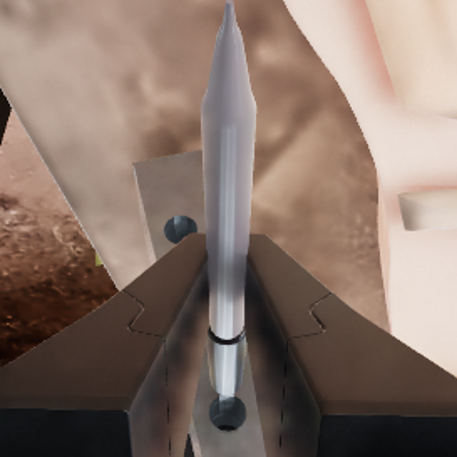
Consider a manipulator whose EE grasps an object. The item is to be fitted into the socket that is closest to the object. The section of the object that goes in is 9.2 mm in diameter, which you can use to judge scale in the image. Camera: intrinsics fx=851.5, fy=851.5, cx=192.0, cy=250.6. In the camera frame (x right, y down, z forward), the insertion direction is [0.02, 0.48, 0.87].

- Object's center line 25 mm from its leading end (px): (226, 350)
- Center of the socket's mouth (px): (227, 412)
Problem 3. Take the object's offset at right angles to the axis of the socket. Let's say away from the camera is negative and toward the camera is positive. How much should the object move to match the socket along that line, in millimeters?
+6 mm
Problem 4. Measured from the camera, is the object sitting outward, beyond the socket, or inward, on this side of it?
Outward
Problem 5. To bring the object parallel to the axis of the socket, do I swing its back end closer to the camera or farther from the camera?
Farther
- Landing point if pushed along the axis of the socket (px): (225, 392)
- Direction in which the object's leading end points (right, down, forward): [0.03, 0.44, 0.90]
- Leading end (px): (226, 381)
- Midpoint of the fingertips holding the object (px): (231, 248)
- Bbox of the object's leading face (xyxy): [210, 366, 242, 397]
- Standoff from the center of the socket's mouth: 8 mm
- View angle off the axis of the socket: 18 degrees
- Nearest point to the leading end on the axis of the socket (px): (228, 402)
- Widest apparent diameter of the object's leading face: 31 px
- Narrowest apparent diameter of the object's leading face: 30 px
